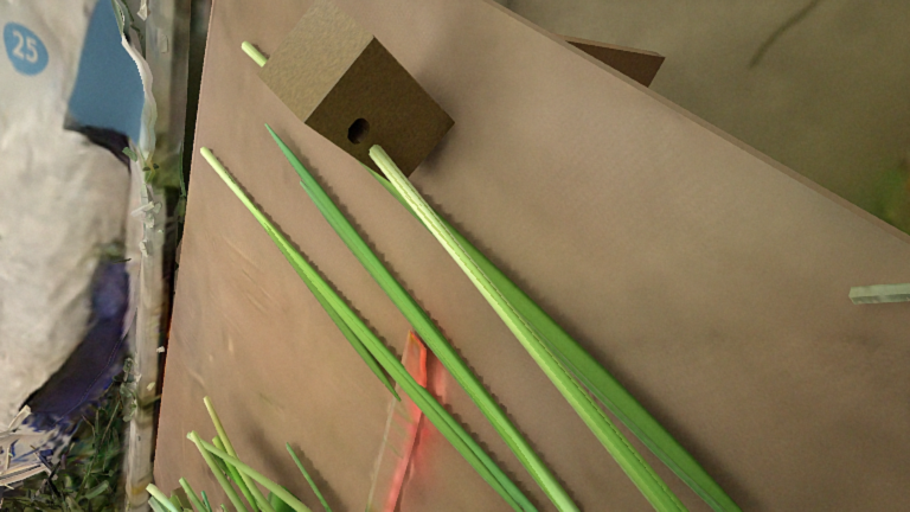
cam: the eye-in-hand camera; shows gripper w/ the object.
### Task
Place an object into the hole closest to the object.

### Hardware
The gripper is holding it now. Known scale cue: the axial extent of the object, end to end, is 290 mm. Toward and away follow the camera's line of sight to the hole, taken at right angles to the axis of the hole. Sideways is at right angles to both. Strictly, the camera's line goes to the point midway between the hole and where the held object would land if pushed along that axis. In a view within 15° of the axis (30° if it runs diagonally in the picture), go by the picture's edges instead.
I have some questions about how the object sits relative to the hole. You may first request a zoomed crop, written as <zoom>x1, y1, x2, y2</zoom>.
<zoom>310, 60, 460, 210</zoom>
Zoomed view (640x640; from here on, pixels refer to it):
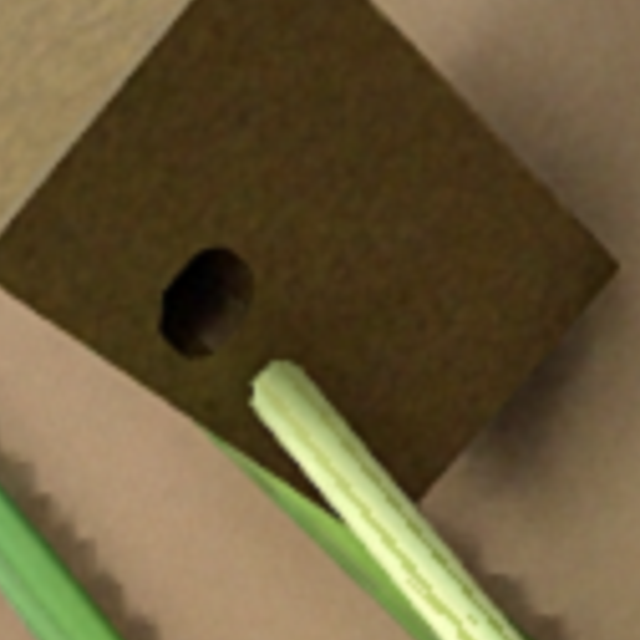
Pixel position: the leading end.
(273, 383)
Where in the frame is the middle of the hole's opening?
(207, 303)
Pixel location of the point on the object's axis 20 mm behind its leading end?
(393, 530)
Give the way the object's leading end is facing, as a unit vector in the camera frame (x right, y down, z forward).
[-0.49, -0.60, 0.63]
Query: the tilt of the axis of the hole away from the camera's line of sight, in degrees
45.9°
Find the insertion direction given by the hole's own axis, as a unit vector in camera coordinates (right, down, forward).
[-0.62, -0.62, 0.48]
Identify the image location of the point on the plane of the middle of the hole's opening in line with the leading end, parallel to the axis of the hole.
(265, 376)
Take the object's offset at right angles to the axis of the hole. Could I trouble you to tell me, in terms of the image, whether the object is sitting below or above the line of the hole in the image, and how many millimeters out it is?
Below, 0.8 mm
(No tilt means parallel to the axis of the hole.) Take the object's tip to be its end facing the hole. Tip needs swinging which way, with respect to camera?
Toward the camera.
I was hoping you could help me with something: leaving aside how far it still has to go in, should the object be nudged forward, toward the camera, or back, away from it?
forward
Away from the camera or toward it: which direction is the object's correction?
Toward the camera.
